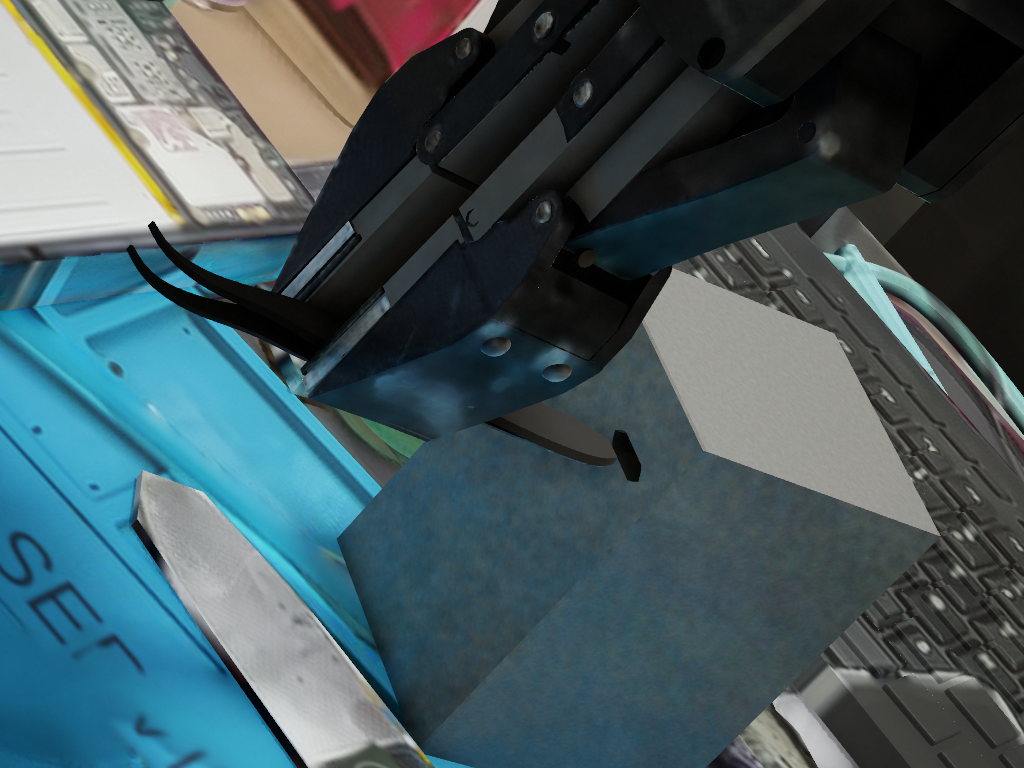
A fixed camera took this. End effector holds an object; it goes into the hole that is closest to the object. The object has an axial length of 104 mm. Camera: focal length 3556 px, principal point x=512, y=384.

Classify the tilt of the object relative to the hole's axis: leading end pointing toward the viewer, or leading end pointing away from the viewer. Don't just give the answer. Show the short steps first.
If it were straight, the object would be seen about 50° from end-on
It's seen about 46° from end-on
Its rear end leans 50 - 46 = 4° toward the viewer, so its leading end points away from the viewer
Answer: away

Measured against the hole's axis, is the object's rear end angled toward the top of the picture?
yes

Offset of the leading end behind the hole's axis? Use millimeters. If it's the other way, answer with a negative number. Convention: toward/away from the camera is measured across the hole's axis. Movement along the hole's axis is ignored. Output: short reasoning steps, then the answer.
Leading end at x=609, y=453, hole at x=626, y=455
Gap along the axis ≈ 11.9 mm
Pushed straight in, it lands at x=658, y=470
Its miss has a component of 34.9 px toward the viewer
Scale that way ≈ 3.74 px/mm
Offset = 34.9 / 3.74 = 9.3 mm
Answer: -9.3
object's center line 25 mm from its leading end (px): x=509, y=412
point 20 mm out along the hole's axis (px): x=543, y=426
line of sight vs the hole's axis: 49°
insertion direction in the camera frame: [0.74, 0.27, 0.62]
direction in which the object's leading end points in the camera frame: [0.69, 0.28, 0.67]
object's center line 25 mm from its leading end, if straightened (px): x=502, y=415
